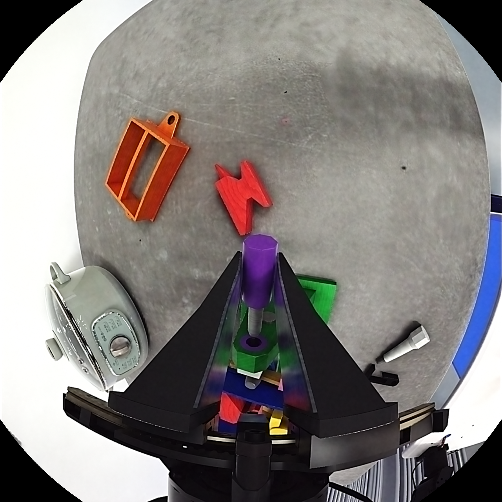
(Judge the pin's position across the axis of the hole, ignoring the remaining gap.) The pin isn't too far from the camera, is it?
No, it isn't.
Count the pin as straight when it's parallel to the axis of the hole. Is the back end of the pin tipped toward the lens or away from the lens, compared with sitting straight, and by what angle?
Toward the lens, 16°
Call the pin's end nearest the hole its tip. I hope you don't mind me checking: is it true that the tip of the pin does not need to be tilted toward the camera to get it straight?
No
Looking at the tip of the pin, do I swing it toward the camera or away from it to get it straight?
Toward
